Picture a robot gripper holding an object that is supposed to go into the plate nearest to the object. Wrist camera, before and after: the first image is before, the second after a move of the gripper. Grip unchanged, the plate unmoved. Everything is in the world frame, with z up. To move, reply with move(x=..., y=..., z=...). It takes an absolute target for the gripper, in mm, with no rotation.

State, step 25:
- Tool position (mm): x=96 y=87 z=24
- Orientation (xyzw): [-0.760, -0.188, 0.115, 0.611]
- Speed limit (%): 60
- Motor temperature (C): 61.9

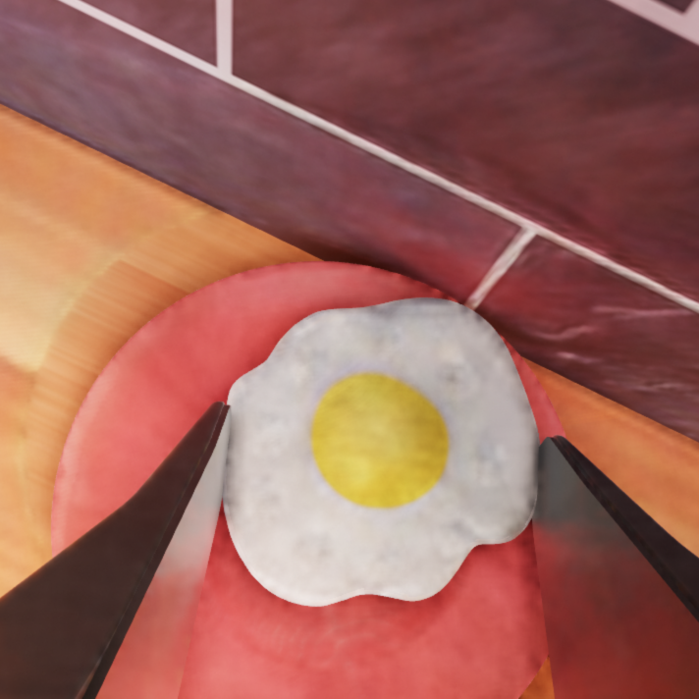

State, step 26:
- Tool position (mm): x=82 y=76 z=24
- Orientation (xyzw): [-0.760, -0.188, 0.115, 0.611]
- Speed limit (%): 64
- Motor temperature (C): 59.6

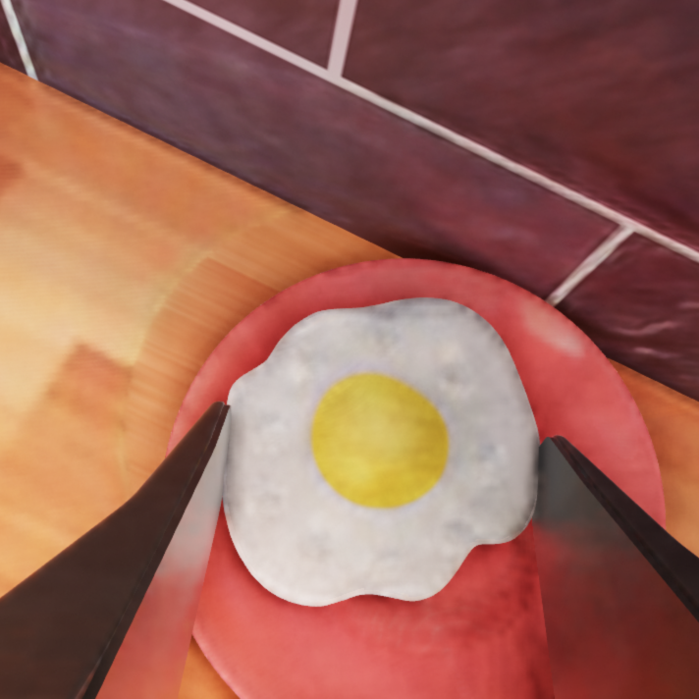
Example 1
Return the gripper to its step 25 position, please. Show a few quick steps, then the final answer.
Now at x=82 y=76 z=24
Move by x=14 y=11 z=0
x: 82 + 14 = 96
y: 76 + 11 = 87
z: 24 + 0 = 24
Answer: move(x=96, y=87, z=24)
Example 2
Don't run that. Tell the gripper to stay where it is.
move(x=82, y=76, z=24)
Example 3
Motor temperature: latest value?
59.6 C
